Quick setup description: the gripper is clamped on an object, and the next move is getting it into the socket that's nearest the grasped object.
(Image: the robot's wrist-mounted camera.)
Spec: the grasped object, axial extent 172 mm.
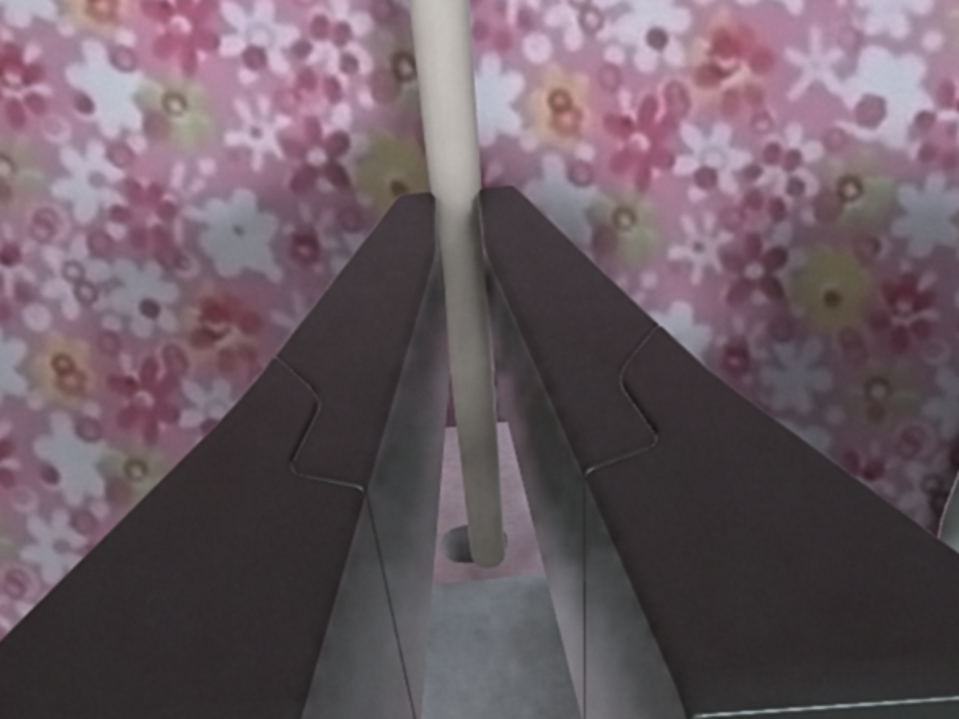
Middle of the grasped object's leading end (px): (488, 557)
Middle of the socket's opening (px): (474, 542)
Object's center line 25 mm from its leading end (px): (474, 402)
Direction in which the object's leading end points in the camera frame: [0.09, 0.88, 0.47]
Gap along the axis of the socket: 3 mm
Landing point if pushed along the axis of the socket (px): (490, 574)
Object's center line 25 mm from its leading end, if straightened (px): (468, 380)

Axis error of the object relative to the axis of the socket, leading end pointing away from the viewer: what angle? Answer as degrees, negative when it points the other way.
+12

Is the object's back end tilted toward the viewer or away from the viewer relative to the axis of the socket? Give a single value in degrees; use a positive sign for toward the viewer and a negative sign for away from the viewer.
+12

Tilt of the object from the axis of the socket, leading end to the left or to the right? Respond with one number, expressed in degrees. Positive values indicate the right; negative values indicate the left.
-1

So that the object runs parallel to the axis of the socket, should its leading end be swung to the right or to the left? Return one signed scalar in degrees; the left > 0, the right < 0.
-1

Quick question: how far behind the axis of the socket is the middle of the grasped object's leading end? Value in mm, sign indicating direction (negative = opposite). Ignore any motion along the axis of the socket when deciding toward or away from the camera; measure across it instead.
-8

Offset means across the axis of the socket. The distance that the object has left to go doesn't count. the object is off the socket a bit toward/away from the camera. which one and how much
toward, 8 mm

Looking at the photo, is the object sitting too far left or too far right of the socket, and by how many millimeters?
Too far right, 2 mm

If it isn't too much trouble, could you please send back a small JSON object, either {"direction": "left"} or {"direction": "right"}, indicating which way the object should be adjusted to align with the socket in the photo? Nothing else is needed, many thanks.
{"direction": "left"}
